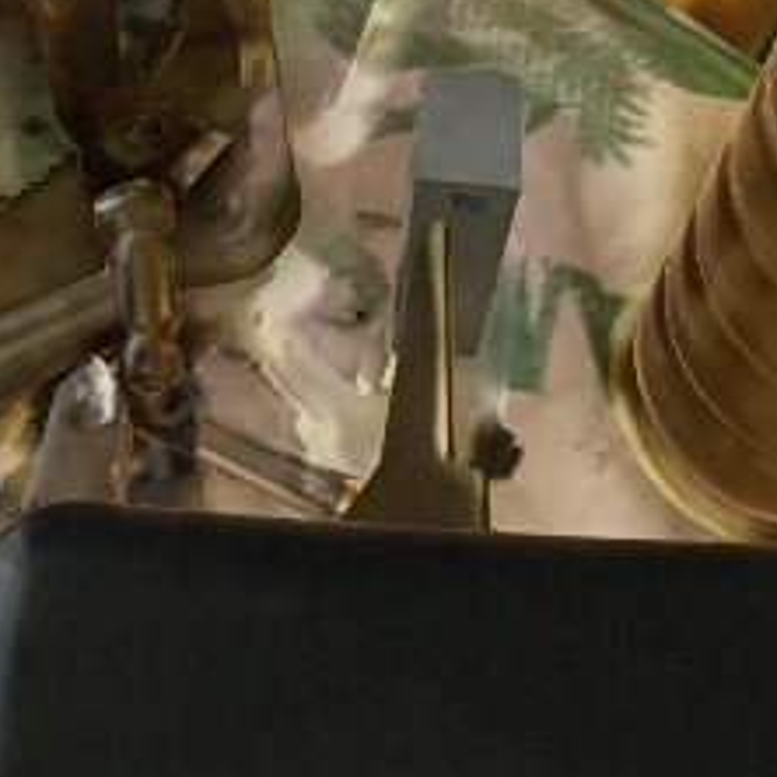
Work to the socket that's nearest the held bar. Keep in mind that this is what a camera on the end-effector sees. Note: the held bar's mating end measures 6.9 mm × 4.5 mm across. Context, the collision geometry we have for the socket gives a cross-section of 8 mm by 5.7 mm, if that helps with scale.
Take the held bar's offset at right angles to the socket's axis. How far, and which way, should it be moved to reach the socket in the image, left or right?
7 mm right
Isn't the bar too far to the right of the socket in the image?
No
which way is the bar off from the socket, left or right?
left
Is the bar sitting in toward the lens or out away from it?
in
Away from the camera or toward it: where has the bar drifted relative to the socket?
Toward it
